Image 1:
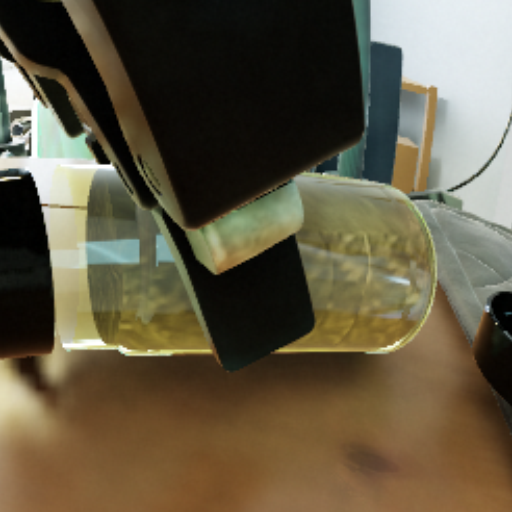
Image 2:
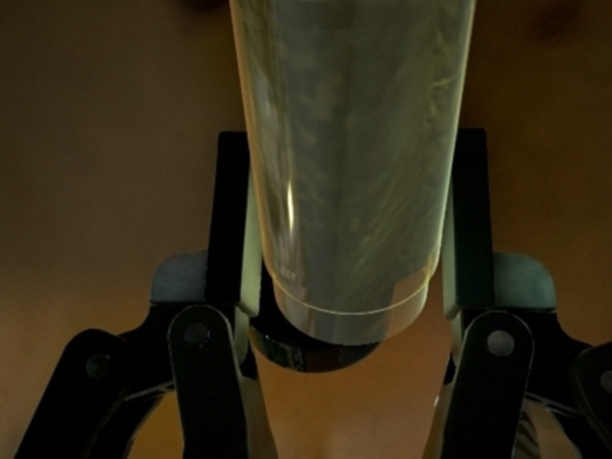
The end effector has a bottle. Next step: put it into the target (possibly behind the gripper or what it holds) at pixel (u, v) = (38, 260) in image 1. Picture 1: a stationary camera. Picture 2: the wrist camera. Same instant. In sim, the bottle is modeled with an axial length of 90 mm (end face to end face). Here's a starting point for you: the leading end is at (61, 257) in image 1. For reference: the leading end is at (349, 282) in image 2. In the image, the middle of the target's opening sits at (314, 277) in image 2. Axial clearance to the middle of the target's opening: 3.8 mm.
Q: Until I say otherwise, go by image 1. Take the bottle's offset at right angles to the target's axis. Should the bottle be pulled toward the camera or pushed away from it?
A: pushed
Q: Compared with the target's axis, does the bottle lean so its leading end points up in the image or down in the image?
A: up
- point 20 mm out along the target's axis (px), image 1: (121, 252)
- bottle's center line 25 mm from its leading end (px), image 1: (172, 256)
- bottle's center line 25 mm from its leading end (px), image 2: (350, 210)
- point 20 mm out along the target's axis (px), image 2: (308, 227)
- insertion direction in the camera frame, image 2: [0.08, 0.68, 0.72]
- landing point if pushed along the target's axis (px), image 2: (350, 291)
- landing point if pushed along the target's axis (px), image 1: (44, 258)
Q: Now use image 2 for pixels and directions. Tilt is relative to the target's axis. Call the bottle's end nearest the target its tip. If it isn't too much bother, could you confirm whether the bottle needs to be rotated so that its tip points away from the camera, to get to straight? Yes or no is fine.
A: Yes
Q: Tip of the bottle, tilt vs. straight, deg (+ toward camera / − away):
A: 4°
